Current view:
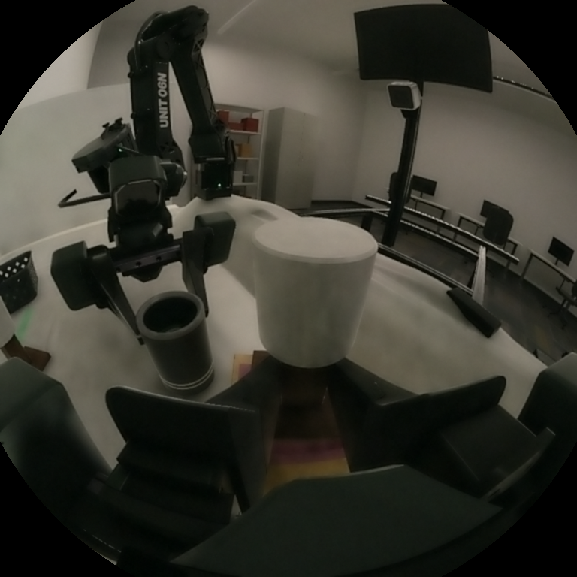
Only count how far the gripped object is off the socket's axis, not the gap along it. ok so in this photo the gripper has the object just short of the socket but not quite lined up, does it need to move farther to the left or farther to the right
farther to the left
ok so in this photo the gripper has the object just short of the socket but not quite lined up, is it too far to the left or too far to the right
too far to the right
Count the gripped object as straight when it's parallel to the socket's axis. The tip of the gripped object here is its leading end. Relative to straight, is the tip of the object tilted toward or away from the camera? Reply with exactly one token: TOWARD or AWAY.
AWAY
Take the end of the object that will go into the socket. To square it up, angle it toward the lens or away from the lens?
Toward the lens
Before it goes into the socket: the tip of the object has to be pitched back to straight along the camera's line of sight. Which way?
Toward the lens
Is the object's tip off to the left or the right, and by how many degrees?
The right, 5°
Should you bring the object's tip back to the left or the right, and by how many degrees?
The left, 5°
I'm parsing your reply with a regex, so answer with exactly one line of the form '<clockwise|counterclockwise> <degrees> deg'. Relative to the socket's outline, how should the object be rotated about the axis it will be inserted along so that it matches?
counterclockwise 5 deg
